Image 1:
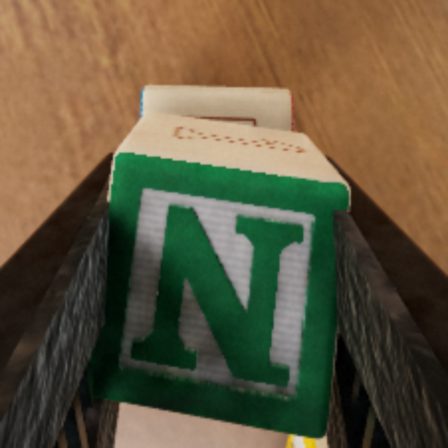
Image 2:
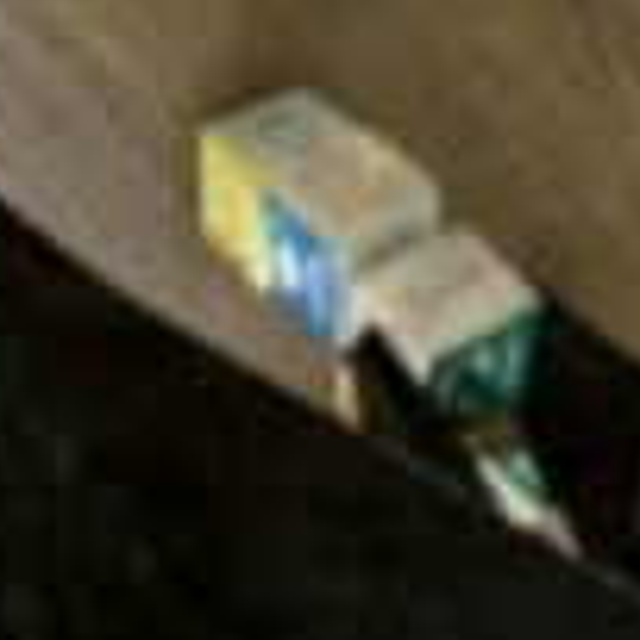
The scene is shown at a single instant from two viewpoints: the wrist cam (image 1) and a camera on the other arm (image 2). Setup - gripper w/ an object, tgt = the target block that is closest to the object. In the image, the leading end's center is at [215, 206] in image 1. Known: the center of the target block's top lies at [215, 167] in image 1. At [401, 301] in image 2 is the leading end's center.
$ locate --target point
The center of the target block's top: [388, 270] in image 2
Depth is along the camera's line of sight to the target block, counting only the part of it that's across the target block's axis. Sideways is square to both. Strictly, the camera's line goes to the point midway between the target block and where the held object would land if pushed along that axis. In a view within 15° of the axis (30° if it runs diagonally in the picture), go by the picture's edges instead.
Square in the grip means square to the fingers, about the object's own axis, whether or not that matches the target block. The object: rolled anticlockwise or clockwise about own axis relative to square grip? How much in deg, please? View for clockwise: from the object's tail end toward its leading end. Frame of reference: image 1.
clockwise, 7°
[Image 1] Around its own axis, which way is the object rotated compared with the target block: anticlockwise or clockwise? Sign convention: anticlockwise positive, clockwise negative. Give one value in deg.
-6
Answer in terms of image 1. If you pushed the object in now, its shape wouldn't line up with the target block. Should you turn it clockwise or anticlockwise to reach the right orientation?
Turn it anticlockwise.
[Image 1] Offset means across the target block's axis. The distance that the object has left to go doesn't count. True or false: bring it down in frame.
False
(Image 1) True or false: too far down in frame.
True
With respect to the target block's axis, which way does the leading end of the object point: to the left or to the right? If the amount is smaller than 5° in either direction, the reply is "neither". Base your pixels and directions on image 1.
neither
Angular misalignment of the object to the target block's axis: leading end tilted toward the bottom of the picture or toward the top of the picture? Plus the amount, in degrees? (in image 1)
up, 7°
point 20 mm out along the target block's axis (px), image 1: [216, 187]
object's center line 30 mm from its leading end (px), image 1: [217, 291]
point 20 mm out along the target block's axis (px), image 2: [439, 316]
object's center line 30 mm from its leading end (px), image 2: [478, 384]
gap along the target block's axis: 4.6 mm
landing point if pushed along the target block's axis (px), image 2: [390, 291]
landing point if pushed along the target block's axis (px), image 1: [215, 200]
